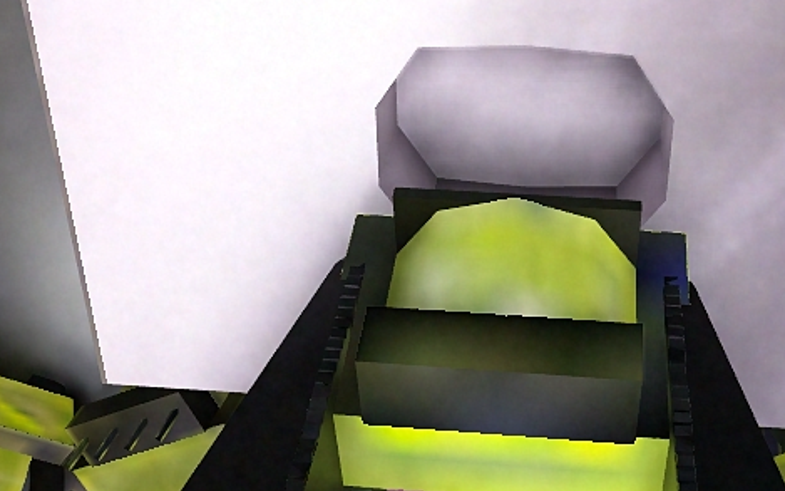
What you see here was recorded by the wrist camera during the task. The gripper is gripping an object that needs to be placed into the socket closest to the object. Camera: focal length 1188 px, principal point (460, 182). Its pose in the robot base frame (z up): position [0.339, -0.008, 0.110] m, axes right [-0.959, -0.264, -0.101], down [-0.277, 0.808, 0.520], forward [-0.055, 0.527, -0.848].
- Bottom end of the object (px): (518, 259)
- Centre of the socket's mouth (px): (521, 154)
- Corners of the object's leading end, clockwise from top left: (356, 213), (686, 232), (676, 304), (364, 284)
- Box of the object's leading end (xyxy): [356, 213, 686, 304]
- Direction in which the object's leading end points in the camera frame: [0.11, -0.65, 0.75]
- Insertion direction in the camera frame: [0.10, -0.52, 0.85]
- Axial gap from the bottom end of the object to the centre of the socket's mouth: 15 mm
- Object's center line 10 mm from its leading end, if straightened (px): (509, 343)
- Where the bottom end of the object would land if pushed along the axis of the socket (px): (529, 157)
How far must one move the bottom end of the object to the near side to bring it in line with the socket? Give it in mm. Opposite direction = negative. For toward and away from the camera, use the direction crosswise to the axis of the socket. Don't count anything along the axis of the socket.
0
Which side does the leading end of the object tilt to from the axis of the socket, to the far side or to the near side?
Near side
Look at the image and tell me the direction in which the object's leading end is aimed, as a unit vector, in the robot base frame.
[0.04, -0.16, -0.99]
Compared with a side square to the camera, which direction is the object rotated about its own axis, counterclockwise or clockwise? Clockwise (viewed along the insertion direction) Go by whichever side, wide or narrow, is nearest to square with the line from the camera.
Counterclockwise
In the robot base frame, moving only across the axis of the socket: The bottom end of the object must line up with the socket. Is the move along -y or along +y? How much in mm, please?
0 mm
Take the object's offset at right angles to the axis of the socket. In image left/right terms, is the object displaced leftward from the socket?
No
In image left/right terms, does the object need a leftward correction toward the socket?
Yes
